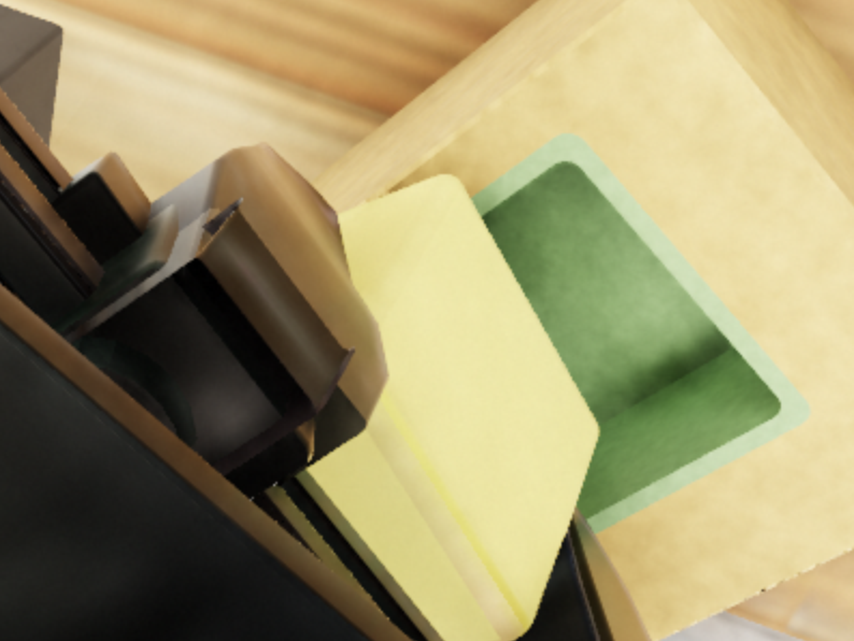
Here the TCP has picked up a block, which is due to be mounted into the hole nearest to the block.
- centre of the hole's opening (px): (549, 368)
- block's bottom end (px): (406, 342)
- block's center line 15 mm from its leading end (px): (355, 435)
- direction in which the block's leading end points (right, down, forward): [0.31, -0.56, 0.77]
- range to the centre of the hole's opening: 14.4 cm
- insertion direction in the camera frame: [0.25, -0.53, 0.81]
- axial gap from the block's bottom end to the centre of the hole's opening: 1.5 mm
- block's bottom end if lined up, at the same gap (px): (547, 376)
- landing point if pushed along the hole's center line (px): (409, 334)
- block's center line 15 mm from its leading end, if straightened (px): (366, 431)
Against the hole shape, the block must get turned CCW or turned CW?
CCW
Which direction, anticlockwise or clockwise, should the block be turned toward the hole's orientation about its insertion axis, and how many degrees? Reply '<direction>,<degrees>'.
anticlockwise,13
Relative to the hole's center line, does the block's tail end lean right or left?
left
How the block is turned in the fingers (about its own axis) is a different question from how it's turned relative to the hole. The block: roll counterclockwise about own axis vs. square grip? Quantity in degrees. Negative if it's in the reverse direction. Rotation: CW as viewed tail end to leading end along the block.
-6
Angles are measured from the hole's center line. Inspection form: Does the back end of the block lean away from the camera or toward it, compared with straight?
The back end leans 4° away from the camera.
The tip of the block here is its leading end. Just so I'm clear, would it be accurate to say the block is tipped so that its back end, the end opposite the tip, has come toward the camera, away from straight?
No
